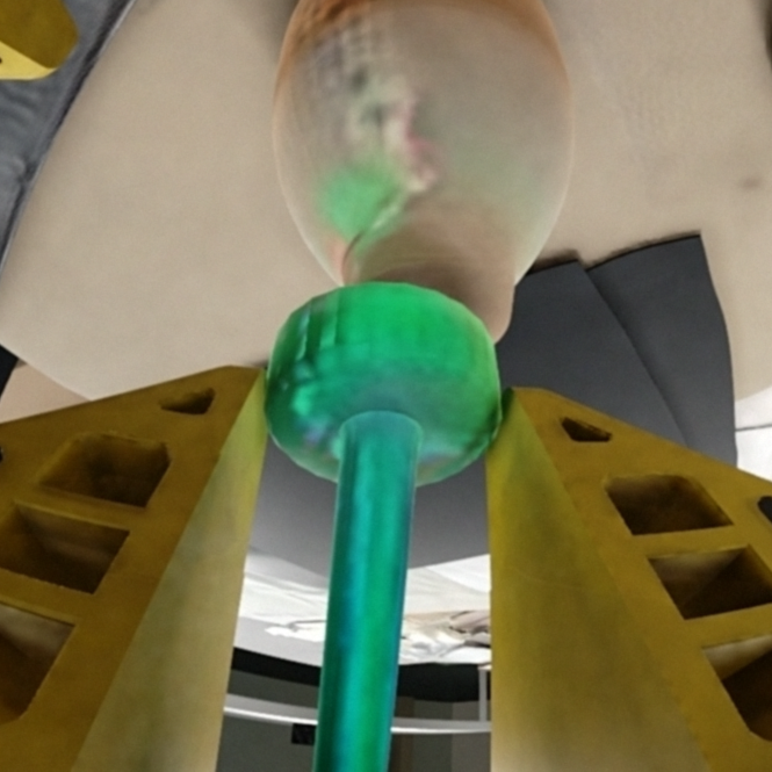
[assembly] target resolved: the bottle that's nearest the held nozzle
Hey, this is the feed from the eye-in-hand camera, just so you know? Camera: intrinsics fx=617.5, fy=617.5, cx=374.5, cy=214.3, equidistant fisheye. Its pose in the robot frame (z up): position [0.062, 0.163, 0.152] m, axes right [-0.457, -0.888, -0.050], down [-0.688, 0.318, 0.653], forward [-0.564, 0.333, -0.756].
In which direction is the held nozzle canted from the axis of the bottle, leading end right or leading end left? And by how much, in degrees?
Left, 1°
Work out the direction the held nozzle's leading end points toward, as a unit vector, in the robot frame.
[-0.11, 0.07, -0.99]
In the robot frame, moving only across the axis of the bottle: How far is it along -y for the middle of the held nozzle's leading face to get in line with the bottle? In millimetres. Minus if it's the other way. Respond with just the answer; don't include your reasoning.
6.7
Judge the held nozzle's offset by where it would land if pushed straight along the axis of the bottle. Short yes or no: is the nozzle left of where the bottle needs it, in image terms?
Yes
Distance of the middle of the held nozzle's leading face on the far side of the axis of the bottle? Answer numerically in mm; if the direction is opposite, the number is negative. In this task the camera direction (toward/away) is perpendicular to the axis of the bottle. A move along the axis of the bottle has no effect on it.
1.7
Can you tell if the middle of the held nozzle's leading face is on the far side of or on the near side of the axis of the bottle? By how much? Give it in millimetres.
Far side, 1.7 mm
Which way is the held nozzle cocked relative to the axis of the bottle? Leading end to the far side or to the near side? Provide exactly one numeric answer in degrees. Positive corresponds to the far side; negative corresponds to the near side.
7
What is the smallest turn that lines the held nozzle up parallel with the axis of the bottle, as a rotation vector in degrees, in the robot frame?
[-4, -6, 0]
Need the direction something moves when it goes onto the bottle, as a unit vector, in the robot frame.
[0.00, 0.00, -1.00]
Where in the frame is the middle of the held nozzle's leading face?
(383, 363)
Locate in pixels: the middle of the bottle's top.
(430, 320)
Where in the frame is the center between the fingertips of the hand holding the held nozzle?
(382, 407)
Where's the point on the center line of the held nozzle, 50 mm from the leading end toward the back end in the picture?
(369, 726)
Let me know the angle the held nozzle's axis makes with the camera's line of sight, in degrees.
47°
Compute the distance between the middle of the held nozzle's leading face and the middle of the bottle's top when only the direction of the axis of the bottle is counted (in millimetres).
6.9 mm
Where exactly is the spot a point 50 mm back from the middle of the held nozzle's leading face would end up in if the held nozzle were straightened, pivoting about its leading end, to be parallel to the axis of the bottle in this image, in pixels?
(363, 730)
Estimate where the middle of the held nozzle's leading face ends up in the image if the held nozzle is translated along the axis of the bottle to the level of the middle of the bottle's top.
(385, 326)
